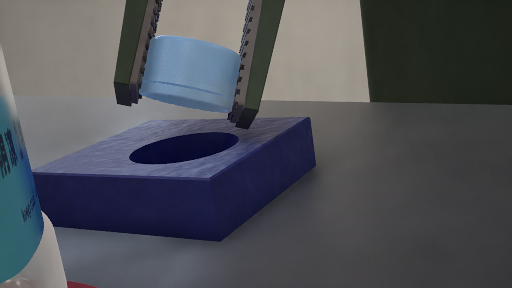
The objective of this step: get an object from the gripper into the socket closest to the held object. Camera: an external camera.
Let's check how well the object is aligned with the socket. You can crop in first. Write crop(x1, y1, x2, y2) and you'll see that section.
crop(90, 30, 330, 270)
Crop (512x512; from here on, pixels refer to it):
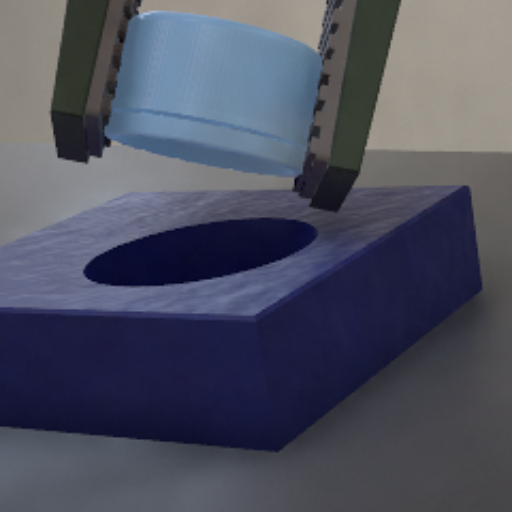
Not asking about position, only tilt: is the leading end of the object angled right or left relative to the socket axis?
left
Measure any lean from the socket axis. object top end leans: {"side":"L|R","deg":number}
{"side":"R","deg":21}
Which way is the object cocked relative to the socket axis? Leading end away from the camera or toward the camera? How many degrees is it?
toward, 16°
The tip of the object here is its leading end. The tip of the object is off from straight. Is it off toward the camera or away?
toward
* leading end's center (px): (204, 155)
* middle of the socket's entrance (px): (201, 249)
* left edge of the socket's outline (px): (83, 270)
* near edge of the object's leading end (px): (214, 147)
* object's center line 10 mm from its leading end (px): (216, 93)
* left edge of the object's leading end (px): (103, 135)
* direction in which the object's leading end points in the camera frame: [-0.19, 0.98, -0.05]
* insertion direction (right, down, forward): [0.14, 0.96, 0.25]
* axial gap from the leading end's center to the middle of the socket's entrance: 15 mm
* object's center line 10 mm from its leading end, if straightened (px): (193, 92)
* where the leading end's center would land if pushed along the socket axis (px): (220, 246)
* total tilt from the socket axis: 26°
